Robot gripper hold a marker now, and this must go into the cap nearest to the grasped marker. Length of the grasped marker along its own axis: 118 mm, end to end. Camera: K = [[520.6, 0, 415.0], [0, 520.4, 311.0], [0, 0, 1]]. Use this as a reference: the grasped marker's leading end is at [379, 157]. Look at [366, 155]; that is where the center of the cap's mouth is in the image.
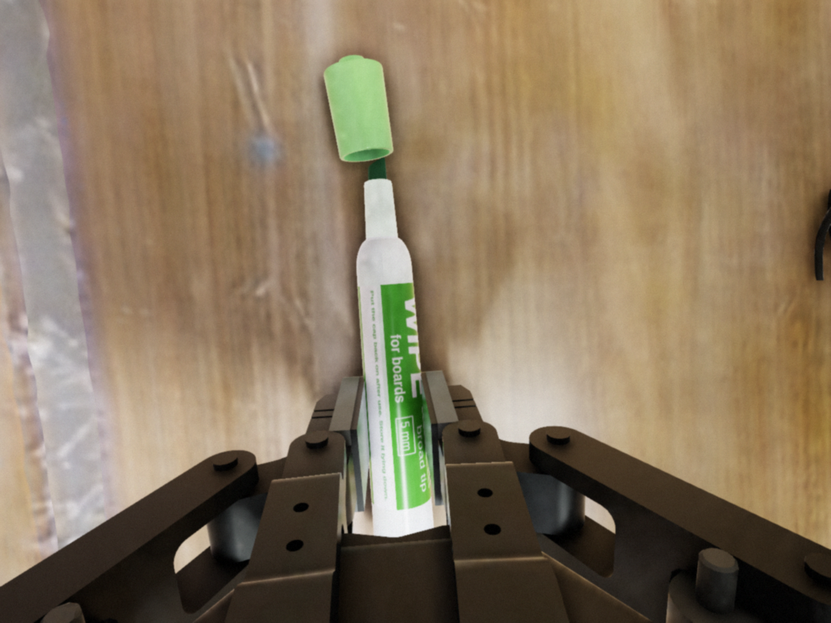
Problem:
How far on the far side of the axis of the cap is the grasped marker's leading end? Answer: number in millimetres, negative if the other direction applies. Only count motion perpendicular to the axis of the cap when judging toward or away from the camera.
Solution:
-2
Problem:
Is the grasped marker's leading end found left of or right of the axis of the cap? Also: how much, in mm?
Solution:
right, 3 mm
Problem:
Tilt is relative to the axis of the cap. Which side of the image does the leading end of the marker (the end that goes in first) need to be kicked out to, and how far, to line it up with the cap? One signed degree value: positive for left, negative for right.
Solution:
5°
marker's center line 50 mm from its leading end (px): [391, 330]
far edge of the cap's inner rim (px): [367, 160]
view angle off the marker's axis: 77°
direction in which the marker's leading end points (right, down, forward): [-0.07, -1.00, -0.06]
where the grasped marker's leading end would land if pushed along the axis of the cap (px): [378, 151]
